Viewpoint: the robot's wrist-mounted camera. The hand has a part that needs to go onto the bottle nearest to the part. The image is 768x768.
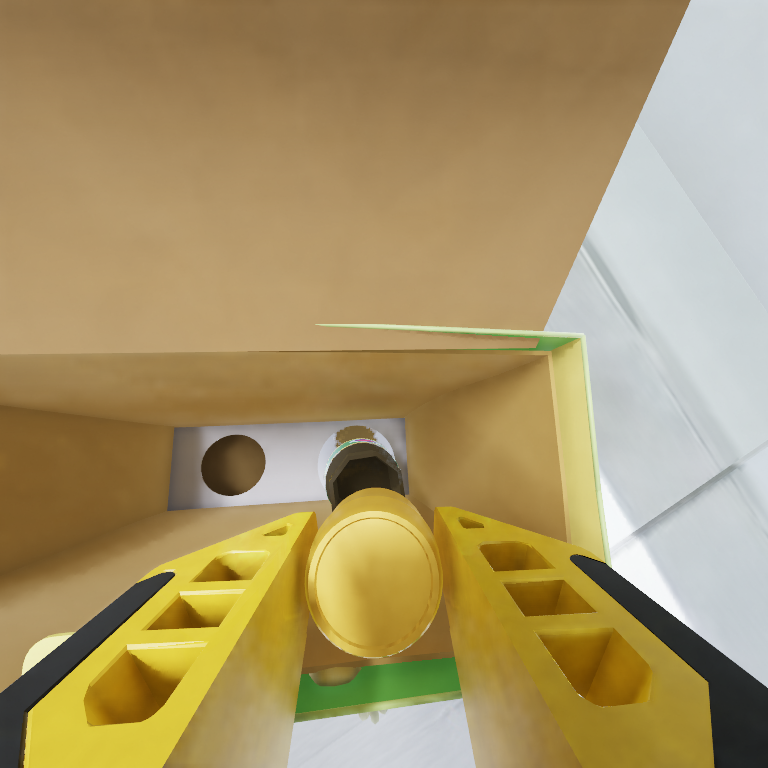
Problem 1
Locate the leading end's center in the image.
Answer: [375, 540]

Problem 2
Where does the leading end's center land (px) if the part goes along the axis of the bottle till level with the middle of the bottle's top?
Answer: [374, 535]

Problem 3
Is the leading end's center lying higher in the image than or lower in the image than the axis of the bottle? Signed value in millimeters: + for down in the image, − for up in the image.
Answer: 14.8

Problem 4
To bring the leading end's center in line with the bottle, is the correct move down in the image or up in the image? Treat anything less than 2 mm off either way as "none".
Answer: up

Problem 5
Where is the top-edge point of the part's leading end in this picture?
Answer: [375, 487]

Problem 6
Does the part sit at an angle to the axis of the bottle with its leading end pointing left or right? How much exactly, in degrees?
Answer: right, 5.5°

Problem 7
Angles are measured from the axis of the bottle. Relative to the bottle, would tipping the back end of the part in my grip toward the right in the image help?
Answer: Yes

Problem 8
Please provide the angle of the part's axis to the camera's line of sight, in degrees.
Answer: 13.8°

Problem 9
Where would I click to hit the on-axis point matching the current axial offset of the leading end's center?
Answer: [368, 494]

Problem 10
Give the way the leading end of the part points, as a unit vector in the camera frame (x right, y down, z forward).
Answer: [-0.01, 0.22, 0.98]

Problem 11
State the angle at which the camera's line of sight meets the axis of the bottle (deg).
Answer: 9.0°

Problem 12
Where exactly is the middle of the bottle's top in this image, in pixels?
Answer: [367, 491]

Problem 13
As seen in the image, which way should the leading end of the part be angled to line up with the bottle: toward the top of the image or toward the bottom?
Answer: top

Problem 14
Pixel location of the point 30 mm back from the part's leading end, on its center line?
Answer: [374, 574]
